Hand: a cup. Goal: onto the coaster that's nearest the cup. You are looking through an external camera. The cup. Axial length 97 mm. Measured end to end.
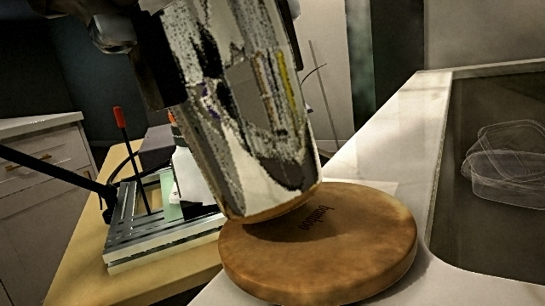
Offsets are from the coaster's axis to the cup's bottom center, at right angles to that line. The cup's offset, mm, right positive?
-17 mm
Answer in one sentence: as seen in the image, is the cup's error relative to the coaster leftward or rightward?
Its error is leftward.
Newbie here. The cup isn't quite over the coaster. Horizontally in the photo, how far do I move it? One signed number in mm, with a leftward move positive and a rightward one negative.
-17 mm
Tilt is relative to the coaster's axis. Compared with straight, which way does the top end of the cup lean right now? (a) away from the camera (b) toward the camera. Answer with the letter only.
a
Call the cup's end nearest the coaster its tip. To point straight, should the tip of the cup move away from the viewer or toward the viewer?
away
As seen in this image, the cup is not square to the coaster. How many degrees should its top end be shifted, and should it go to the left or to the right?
11.9 degrees, to the right
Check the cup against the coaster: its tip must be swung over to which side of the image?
Left
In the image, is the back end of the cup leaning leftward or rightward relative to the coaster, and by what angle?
Leftward, 11.9°
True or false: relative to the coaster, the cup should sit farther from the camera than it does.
False
